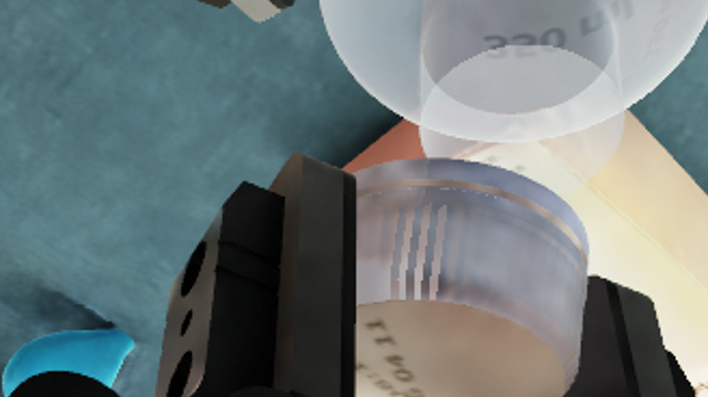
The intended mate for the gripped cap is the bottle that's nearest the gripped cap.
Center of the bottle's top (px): (520, 126)
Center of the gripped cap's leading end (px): (444, 244)
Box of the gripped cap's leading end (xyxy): [305, 156, 588, 319]
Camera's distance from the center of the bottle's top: 18.3 cm

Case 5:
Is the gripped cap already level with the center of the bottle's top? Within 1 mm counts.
No
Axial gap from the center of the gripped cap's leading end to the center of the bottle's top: 19 mm
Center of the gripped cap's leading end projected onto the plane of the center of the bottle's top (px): (441, 144)

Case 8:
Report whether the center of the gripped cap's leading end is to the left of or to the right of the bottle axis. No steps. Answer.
Left

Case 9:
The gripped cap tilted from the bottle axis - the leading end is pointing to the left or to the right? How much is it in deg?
6° right

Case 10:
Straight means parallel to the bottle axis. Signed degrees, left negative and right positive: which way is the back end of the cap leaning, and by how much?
-6°

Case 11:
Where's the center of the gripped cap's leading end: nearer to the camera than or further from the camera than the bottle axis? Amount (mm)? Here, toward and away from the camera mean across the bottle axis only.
2 mm further

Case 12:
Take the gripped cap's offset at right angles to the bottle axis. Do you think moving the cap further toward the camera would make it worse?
No

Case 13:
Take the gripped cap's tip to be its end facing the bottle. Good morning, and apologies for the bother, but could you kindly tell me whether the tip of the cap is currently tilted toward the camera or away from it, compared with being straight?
Toward

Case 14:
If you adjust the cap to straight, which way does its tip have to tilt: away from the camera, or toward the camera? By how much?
Away from the camera, 12 degrees
